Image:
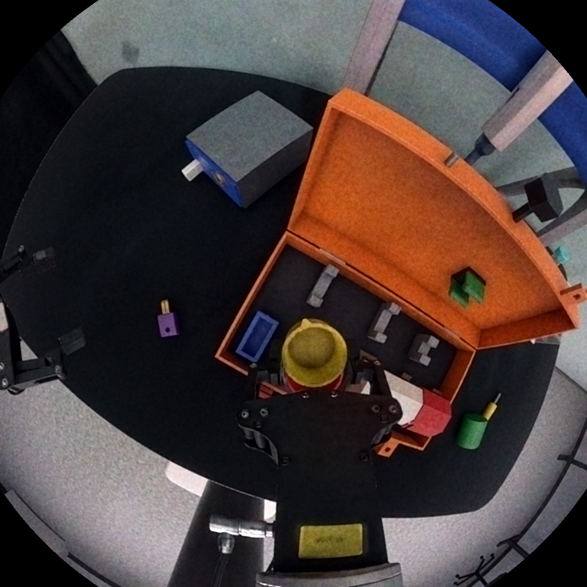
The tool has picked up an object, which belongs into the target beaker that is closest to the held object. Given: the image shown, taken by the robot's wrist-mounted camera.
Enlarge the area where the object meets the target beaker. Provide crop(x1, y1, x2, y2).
crop(220, 240, 410, 430)
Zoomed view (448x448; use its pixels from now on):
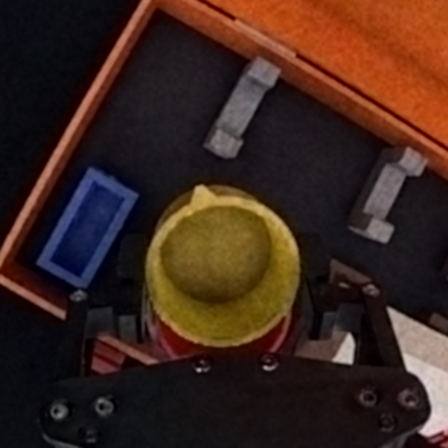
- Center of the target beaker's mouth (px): (223, 313)
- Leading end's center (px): (215, 248)
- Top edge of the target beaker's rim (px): (224, 251)
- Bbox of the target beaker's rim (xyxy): [161, 252, 284, 371]
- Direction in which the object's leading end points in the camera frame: [0.02, 0.03, 1.00]
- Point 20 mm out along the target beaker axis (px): (231, 327)
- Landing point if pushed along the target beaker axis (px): (212, 245)

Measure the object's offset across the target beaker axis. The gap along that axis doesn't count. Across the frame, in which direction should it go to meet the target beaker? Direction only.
right

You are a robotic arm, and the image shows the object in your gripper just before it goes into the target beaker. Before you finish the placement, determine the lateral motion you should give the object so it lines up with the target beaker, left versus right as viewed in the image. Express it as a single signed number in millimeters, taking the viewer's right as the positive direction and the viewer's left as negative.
+4.7 mm

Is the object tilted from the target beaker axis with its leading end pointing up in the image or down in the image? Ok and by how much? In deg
2 degrees up

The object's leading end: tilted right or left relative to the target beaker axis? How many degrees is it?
4 degrees right

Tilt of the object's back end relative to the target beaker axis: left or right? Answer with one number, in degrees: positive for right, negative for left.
-4

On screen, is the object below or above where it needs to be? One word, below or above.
above
